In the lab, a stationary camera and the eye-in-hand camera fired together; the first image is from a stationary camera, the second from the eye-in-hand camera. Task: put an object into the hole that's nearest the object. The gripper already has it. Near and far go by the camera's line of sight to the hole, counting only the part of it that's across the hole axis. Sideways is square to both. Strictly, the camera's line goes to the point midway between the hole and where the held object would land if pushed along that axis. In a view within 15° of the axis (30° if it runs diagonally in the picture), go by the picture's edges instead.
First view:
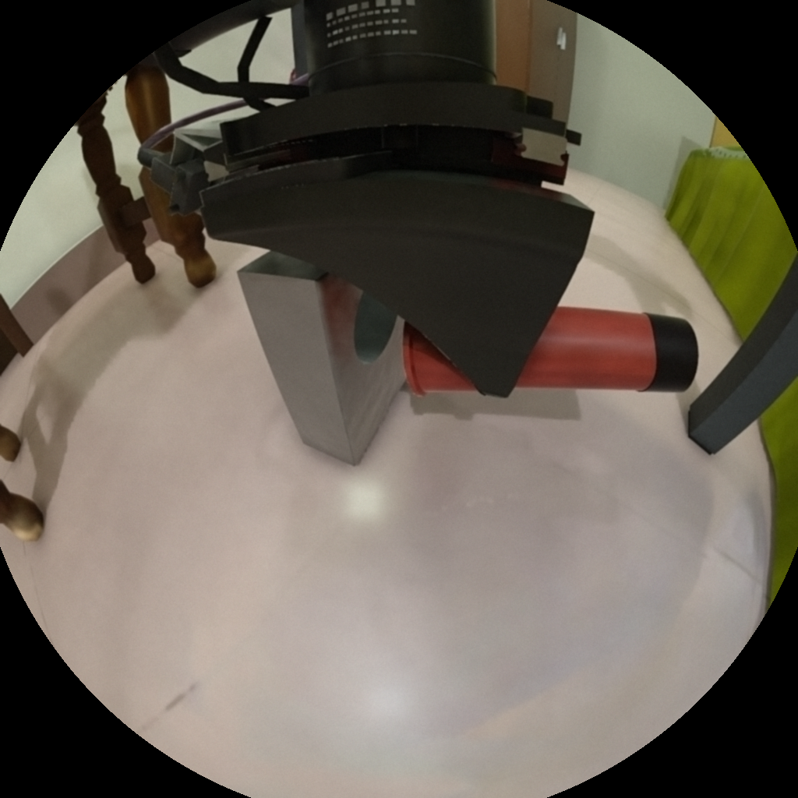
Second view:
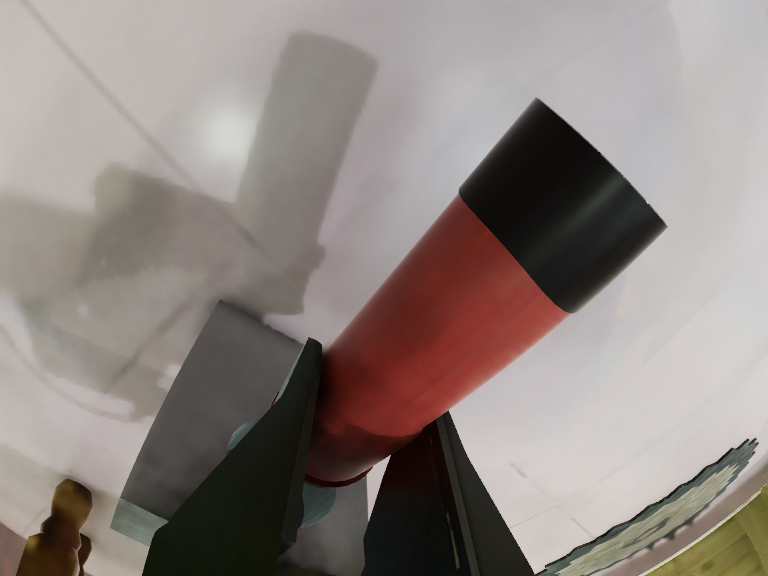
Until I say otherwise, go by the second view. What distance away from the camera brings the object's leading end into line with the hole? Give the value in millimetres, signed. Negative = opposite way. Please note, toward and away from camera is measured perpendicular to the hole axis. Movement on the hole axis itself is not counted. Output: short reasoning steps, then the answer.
The second view: leading end at (324, 431), hole at (283, 470)
The first view: leading end at (418, 346), hole at (380, 314)
Let g be the gap along the axis, d the offset away from the second view's camera, and s the offset to the right in the second view
s ≈ -0.7 mm
In the second view it looks 22.1 mm out along the axis: 0.63 g + 0.77 d = 22.1
In the first view it looks 21.1 mm out along the axis: 0.92 g + 0.04 d - 0.38 s = 21.1
Solving: g = 22.2 mm, d = 10.5 mm
Final answer: -10.5
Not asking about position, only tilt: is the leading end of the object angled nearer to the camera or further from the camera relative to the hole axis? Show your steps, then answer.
If it were straight, the object would be seen about 48° from end-on
It's seen about 31° from end-on
Its back end leans 48 - 31 = 17° nearer to the camera, so its leading end points further from the camera
Final answer: Further
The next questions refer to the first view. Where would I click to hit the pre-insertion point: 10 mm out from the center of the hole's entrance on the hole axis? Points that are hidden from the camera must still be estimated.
(399, 319)
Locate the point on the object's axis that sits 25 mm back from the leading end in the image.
(471, 346)
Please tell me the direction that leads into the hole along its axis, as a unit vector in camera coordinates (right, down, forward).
[-0.92, -0.31, 0.25]
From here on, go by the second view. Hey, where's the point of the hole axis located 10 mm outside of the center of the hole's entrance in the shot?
(295, 460)
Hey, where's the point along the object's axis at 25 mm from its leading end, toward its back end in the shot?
(352, 406)
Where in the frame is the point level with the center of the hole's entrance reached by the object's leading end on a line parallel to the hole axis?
(296, 457)
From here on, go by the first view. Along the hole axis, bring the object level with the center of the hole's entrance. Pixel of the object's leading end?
(376, 335)
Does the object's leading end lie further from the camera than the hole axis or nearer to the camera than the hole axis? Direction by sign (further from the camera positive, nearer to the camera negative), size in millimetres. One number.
2.1
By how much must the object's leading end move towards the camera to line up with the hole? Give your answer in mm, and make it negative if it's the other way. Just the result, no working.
2.1
